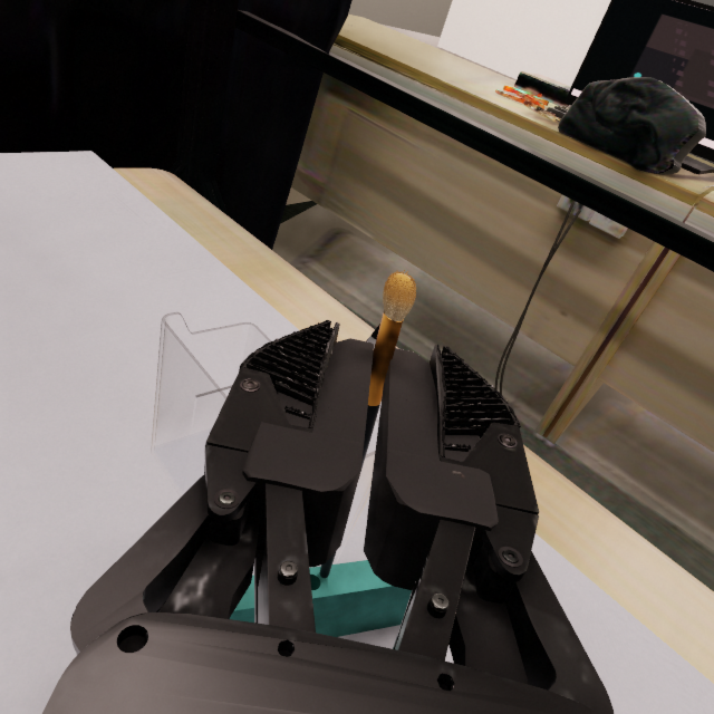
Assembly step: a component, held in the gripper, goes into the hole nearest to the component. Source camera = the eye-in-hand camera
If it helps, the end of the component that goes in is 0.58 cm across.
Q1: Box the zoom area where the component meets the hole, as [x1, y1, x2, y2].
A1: [280, 520, 400, 640]
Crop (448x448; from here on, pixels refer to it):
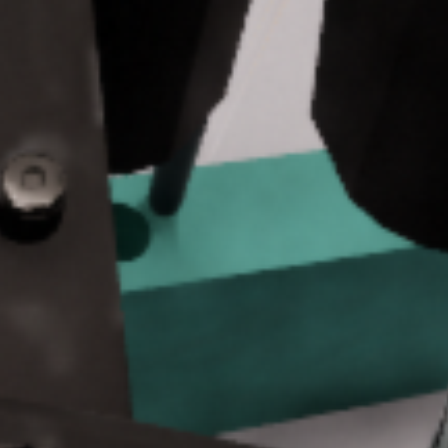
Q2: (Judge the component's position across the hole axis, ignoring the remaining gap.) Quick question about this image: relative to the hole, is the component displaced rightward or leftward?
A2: It's displaced rightward.
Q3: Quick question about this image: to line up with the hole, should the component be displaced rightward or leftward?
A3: It should be displaced leftward.
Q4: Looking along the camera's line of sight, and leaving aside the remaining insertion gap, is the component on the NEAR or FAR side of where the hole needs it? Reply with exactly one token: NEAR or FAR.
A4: FAR
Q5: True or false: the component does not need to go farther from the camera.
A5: True
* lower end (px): (162, 208)
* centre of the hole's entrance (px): (119, 231)
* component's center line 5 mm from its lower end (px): (168, 185)
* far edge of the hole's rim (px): (131, 205)
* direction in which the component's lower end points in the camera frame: [-0.19, 0.80, 0.56]
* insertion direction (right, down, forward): [-0.28, 0.78, 0.56]
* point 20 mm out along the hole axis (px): (159, 138)
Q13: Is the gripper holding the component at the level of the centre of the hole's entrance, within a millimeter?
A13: yes
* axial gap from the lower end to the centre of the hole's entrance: 0.1 mm
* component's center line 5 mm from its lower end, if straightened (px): (172, 186)
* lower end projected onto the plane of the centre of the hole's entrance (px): (162, 209)
